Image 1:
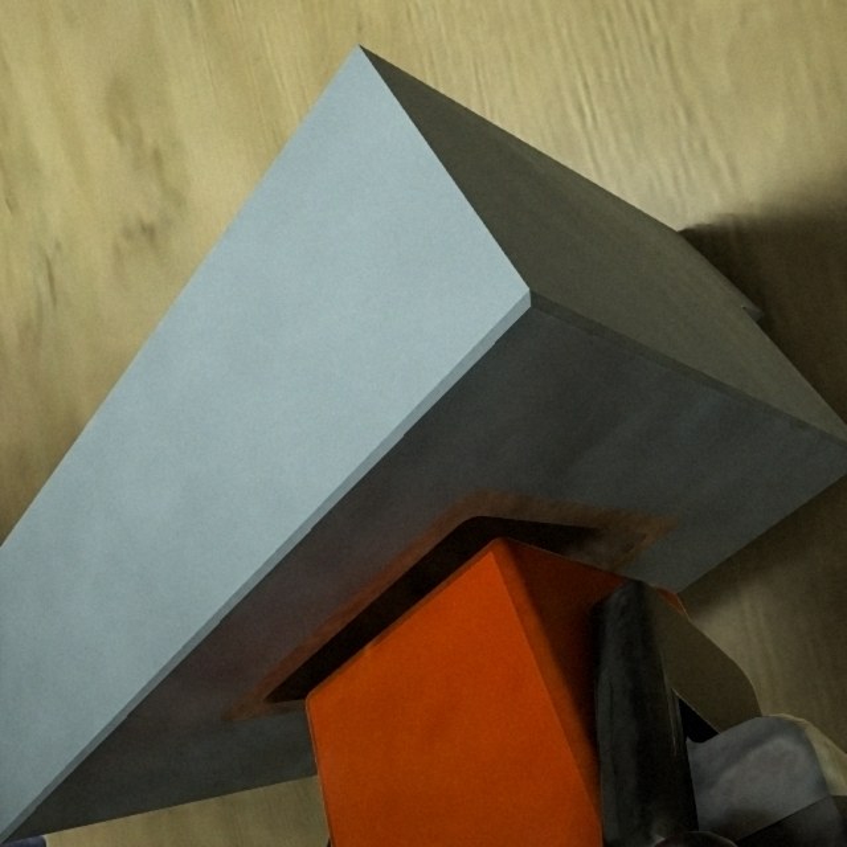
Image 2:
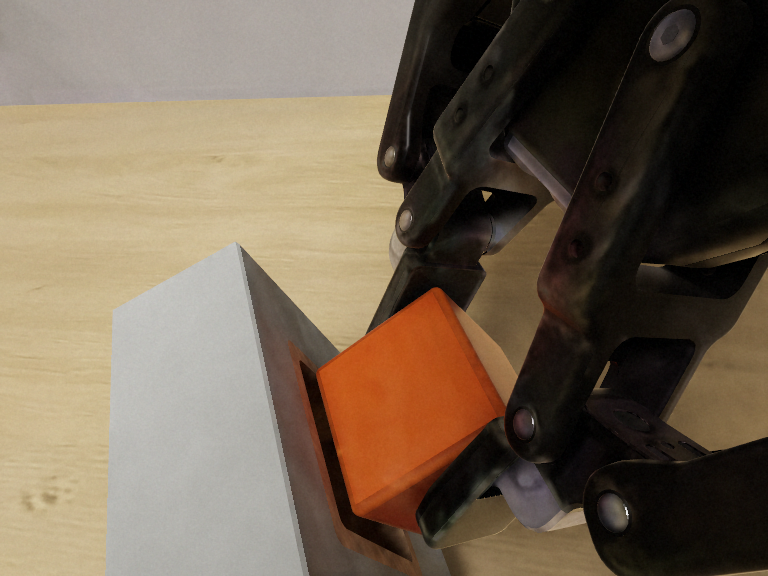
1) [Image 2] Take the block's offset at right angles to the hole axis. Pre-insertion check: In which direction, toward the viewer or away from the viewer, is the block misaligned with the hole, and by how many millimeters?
Away from the viewer, 3.1 mm
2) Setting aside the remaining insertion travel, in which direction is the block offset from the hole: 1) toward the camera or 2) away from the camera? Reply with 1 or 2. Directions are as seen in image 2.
2
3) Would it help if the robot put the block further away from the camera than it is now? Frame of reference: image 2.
No
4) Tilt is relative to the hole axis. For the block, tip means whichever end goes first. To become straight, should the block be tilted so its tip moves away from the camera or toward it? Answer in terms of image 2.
It should be tilted so its tip moves toward the camera.
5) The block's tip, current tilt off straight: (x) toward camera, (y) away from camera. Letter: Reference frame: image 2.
y
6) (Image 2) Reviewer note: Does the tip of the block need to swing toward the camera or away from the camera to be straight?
The tip needs to swing 10° toward the camera.
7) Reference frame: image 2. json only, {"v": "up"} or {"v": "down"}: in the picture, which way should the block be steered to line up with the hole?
{"v": "up"}
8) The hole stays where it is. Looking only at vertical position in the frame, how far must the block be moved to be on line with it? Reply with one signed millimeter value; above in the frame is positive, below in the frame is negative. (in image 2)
+1.0 mm
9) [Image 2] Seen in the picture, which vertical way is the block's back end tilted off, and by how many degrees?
Up, 5°
